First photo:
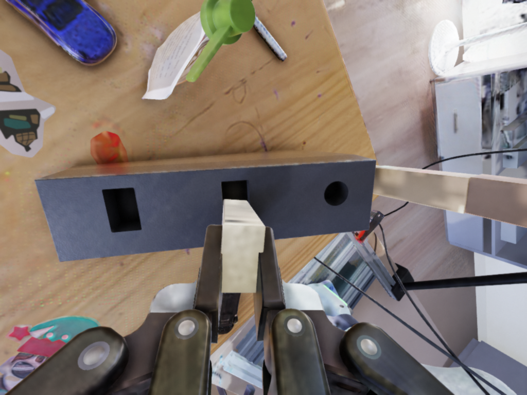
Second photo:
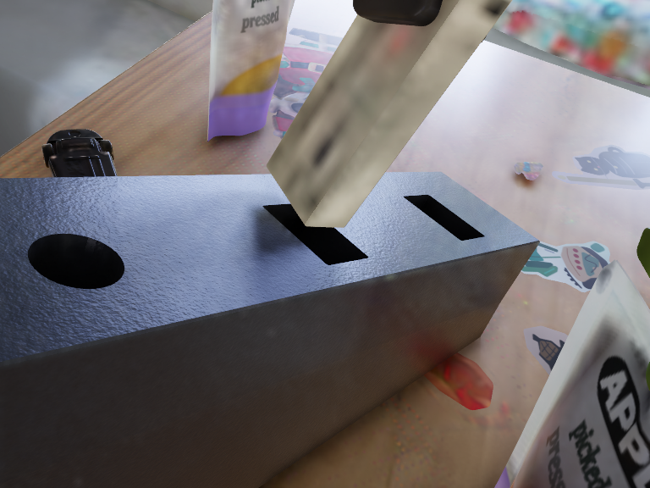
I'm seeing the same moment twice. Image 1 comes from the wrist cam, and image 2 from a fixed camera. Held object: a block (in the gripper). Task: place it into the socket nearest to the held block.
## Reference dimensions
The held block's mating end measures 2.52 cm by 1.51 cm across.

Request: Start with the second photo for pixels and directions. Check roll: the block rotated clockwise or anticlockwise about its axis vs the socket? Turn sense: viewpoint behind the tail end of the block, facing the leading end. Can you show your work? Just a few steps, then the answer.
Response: Across its leading end, its midline runs from (284, 168) to (325, 228)
Matched to the socket, that would run from (280, 167) to (330, 228)
So it's rolled about 8° clockwise
Answer: Clockwise

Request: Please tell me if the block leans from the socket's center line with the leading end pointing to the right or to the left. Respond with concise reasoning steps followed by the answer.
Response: Leading end at (304, 197)
50 mm back along its center line: (403, 45)
If it were straight, that would be at (379, 27)
The difference has a component of 29.2 px to the right
At about 4.07 px/mm, that's 29.2 / 4.07 = 7.2 mm
Its tail end leans asin(7.2 / 50) = 8° that way, so its leading end points to the left
Answer: Left

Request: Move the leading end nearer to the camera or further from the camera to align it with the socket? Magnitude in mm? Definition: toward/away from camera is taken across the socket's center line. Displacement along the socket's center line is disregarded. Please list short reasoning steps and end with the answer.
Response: The second photo: leading end at (304, 197), socket at (315, 231)
The first photo: leading end at (234, 218), socket at (236, 201)
Let g be the gap along the axis, d the offset away from the second photo's camera, and s the offset to the right in the second photo
s ≈ -6.8 mm
In the second photo it looks 7.5 mm out along the axis: 0.9 g + 0.43 d + 0.01 s = 7.5
In the first photo it looks -3.6 mm across the axis (right is positive): -0.88 d - 0.47 s = -3.6
Solving: g = 4.7 mm, d = 7.7 mm
Answer: Nearer, 7.7 mm

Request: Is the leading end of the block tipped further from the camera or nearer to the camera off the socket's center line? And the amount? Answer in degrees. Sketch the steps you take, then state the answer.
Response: If it were straight, the block would be seen about 67° from end-on
It's seen about 62° from end-on
Its tail end leans 67 - 62 = 5° nearer to the camera, so its leading end points further from the camera
Answer: Further, 5°

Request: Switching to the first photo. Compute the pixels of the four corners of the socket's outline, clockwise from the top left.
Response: (220, 181), (248, 179), (250, 220), (224, 222)

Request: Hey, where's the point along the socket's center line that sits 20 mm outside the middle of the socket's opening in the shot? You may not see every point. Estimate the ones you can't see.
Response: (238, 212)

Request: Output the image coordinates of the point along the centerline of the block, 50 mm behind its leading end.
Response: (238, 241)

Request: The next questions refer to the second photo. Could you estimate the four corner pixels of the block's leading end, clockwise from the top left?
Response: (264, 165), (303, 170), (344, 228), (305, 227)

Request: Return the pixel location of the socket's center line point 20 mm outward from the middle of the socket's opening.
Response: (344, 169)

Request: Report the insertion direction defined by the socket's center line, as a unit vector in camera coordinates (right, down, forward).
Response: [-0.39, 0.81, 0.44]

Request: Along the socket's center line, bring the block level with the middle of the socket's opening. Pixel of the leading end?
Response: (298, 211)

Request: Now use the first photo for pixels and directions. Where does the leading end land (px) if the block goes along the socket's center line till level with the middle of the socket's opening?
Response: (233, 216)
